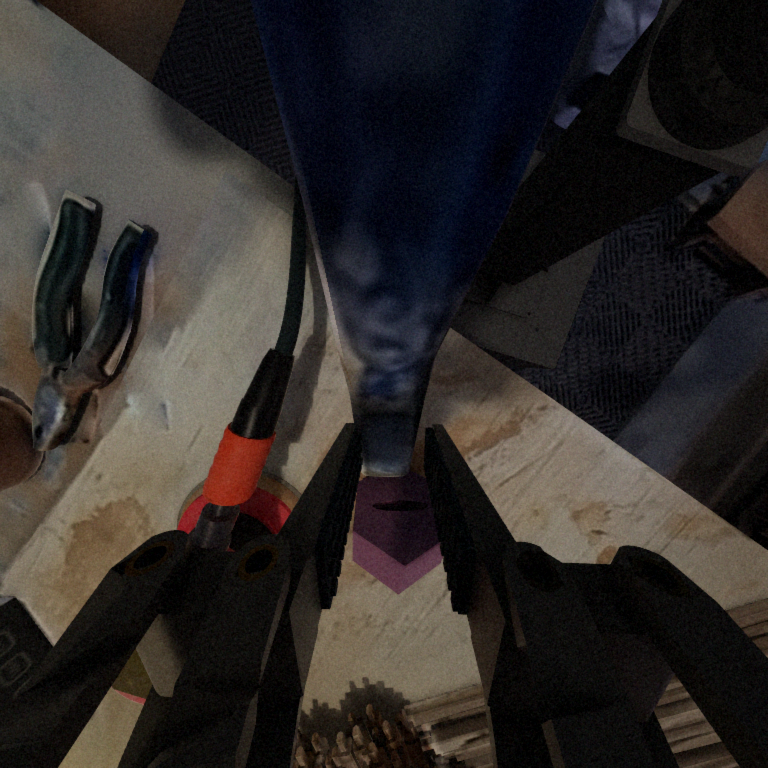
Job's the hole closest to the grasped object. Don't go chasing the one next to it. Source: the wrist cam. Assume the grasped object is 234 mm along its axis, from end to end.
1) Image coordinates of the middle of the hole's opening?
(400,505)
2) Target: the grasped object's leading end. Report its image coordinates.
(384,475)
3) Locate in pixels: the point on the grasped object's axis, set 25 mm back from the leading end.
(386,459)
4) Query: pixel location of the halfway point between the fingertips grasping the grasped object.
(393,447)
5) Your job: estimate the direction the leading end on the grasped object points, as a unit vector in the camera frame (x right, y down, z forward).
[-0.04, 0.64, 0.77]
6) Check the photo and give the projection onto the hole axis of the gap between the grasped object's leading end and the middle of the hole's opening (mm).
9
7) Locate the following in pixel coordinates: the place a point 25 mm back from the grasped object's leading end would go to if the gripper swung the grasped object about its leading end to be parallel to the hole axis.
(387,445)
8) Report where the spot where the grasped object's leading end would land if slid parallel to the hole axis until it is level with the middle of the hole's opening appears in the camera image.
(383,485)
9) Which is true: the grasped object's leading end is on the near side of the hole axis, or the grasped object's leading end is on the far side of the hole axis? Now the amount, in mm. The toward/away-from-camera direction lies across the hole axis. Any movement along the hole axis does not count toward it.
11 mm to the far side
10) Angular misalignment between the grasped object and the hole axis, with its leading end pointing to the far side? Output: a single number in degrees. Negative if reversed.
+20
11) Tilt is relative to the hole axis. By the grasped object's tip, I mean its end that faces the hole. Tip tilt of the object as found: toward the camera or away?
As found, the tip is tilted 20° away from the camera.
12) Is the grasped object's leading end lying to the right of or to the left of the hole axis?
left
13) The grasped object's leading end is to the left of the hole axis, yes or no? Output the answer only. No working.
yes
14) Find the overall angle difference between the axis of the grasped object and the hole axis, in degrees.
20
